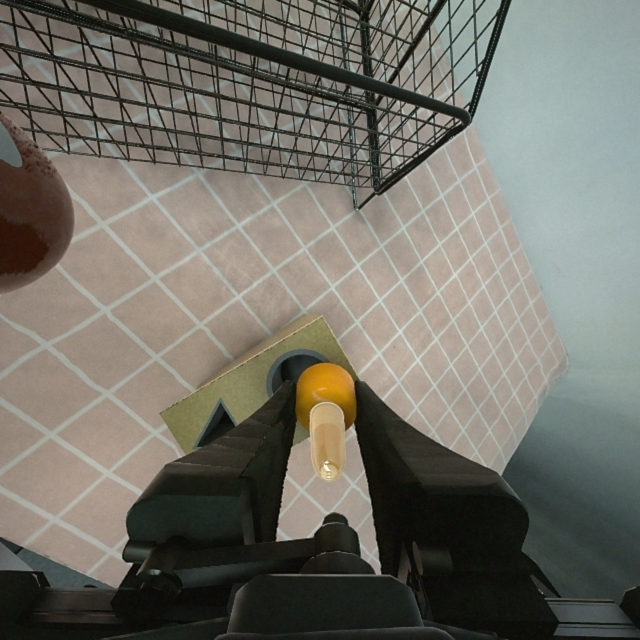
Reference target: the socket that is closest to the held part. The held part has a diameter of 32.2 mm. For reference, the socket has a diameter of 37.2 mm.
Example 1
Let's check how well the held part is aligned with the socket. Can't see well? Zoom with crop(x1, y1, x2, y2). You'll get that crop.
crop(190, 280, 400, 490)
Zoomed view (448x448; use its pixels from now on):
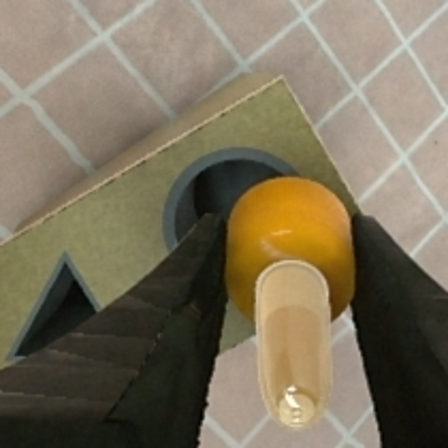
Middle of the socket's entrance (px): [240, 224]
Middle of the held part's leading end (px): [288, 230]
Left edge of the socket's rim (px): [174, 215]
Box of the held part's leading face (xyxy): [228, 175, 349, 282]
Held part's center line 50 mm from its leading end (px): [299, 417]
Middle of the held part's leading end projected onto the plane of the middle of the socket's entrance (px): [288, 222]
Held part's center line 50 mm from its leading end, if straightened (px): [291, 355]
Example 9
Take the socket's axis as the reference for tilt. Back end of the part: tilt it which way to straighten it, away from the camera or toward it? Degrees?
Toward the camera, 12°
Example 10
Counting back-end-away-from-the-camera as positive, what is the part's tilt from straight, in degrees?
12 degrees
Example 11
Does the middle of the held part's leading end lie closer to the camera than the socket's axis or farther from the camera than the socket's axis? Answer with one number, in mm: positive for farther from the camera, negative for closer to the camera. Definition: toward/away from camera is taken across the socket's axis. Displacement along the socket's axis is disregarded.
-2.5
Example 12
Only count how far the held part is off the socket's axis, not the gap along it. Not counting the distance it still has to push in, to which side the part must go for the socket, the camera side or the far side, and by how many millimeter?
To the far side, 2.5 mm.
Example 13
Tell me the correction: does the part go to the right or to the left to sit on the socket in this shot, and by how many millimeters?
To the left, 13.4 millimeters
